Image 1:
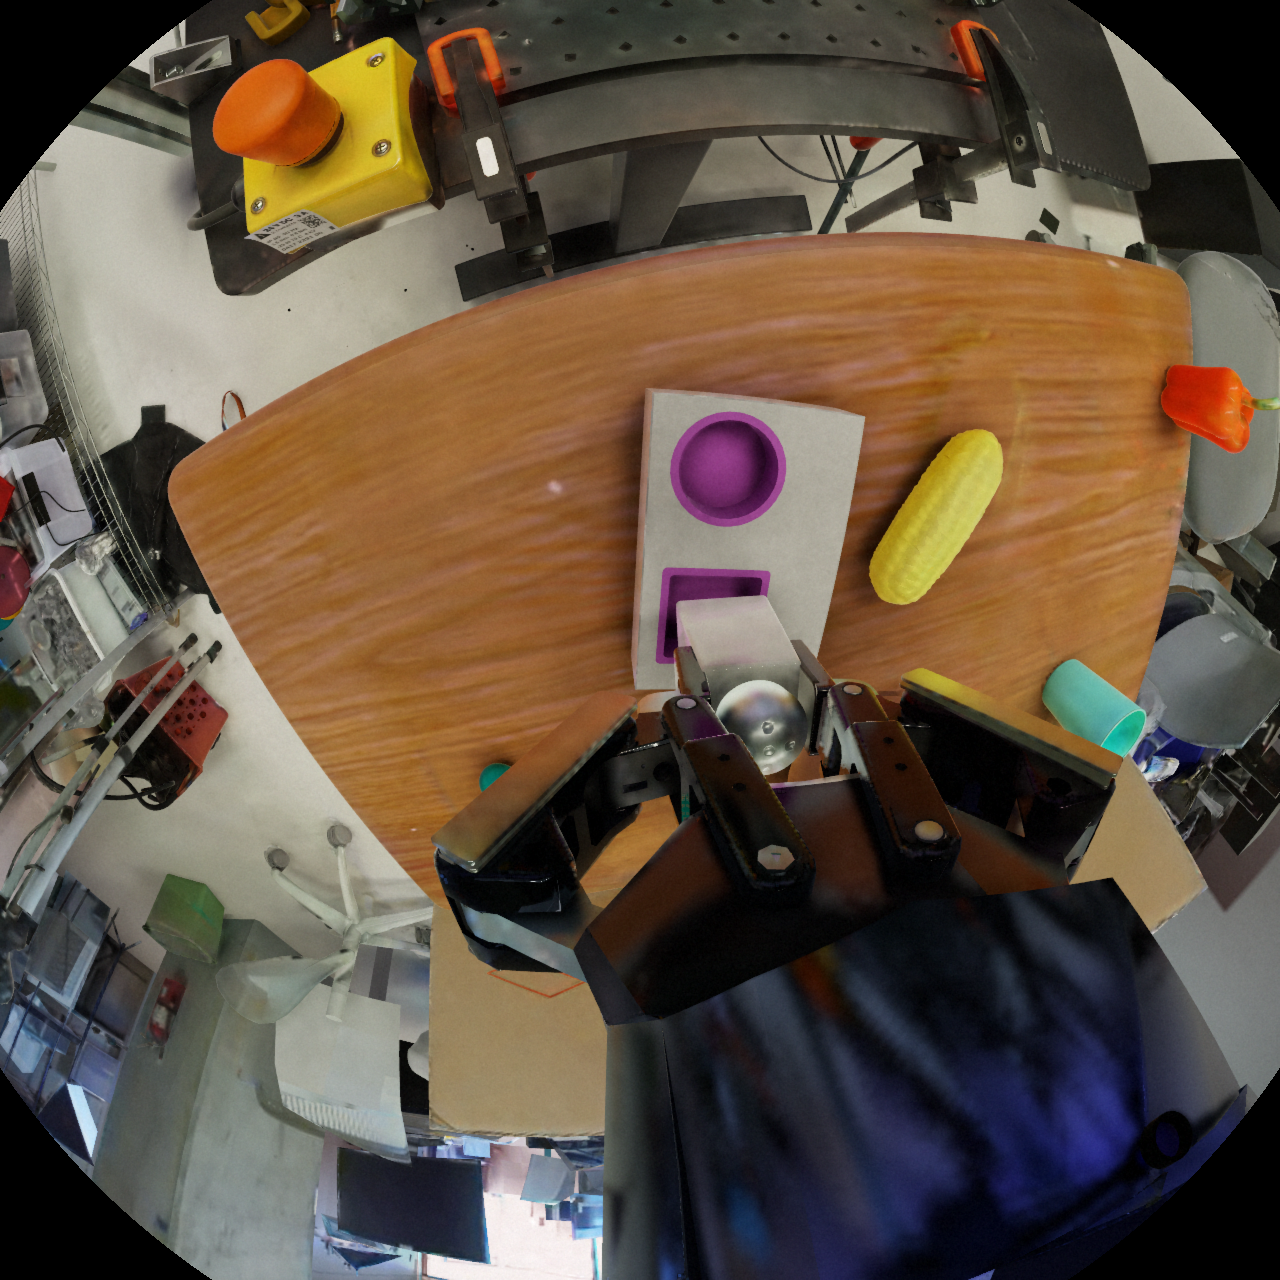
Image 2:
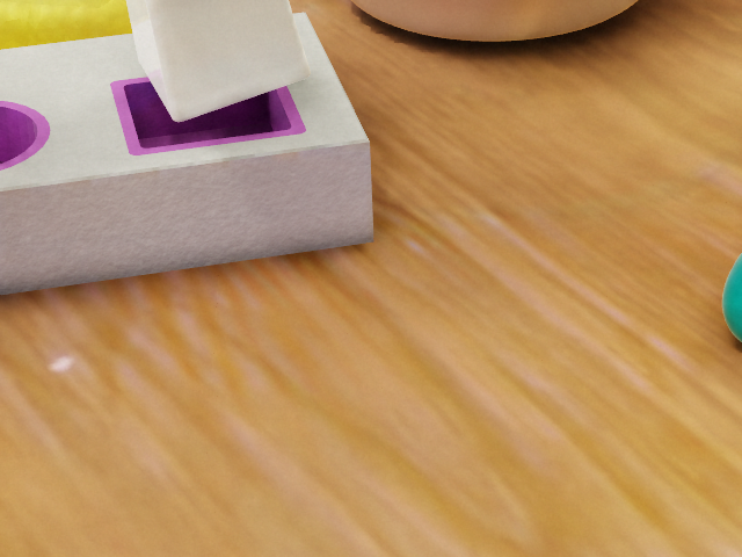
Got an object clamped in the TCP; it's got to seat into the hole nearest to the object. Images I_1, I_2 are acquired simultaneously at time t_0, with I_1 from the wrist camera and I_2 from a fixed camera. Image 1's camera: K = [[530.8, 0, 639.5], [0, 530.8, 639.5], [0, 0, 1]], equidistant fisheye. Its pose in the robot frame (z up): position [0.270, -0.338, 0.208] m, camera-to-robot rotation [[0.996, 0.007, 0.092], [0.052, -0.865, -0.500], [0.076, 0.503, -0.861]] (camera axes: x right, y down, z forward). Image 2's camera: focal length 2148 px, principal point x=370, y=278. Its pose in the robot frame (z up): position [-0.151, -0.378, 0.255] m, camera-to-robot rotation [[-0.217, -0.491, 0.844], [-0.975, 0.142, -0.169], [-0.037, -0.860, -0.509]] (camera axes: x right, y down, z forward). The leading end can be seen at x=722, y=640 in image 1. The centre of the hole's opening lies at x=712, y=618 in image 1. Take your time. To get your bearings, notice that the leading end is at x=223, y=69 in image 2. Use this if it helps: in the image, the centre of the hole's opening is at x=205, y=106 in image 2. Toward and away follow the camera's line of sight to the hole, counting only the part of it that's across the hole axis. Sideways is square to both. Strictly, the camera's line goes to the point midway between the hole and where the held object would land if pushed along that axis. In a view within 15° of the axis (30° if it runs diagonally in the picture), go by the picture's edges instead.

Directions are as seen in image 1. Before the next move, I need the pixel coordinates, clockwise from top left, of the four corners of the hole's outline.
x=670, y=574, x=762, y=577, x=749, y=657, x=663, y=657

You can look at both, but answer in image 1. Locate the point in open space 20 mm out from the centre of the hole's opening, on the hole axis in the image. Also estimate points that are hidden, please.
x=722, y=644

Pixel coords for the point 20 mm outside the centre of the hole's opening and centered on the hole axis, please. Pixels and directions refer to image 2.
x=199, y=30

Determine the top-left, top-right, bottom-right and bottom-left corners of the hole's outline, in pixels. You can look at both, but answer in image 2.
x=122, y=85, x=266, y=66, x=292, y=129, x=141, y=149

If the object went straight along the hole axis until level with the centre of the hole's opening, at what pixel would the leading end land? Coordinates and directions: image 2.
x=226, y=97

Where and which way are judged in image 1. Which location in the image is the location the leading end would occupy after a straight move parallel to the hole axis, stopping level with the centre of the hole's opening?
x=718, y=630

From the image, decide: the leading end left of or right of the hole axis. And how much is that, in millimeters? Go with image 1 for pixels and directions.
Right, 0.5 mm

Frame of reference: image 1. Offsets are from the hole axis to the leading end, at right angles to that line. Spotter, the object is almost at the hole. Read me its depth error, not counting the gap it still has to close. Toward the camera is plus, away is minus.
-6.4 mm

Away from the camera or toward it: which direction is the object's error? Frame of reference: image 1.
Away from the camera.

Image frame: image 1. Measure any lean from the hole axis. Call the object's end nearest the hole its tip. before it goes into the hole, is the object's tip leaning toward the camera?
no

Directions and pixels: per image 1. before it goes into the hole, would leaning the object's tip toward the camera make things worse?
no

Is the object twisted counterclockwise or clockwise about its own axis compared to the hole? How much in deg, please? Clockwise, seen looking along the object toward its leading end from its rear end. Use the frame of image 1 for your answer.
Counterclockwise, 7°

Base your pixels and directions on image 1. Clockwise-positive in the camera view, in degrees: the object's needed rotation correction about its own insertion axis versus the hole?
7°

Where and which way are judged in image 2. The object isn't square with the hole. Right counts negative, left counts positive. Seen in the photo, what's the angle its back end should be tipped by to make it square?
-9°
